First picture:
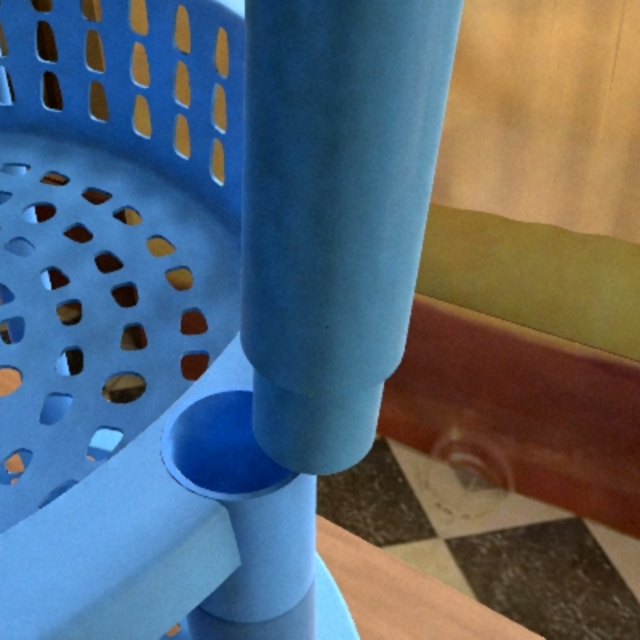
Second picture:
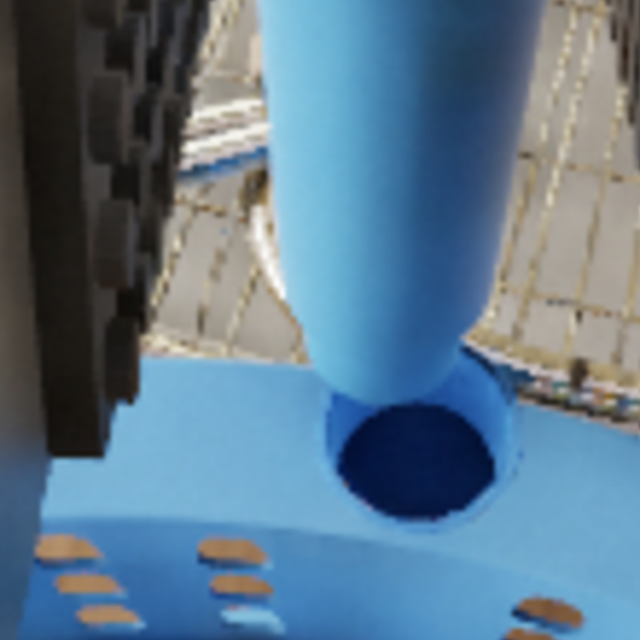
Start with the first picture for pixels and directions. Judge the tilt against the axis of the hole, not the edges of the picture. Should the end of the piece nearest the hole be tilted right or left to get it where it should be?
right

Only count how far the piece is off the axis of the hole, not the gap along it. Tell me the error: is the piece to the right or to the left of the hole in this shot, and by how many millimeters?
To the right, 11.0 millimeters

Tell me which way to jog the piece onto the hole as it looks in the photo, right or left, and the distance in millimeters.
Left, 11.0 millimeters

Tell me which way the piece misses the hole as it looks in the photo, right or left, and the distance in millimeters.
Right, 11.0 millimeters

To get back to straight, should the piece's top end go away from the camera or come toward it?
Away

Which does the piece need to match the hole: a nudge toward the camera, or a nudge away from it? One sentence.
It needs a nudge away from the camera.
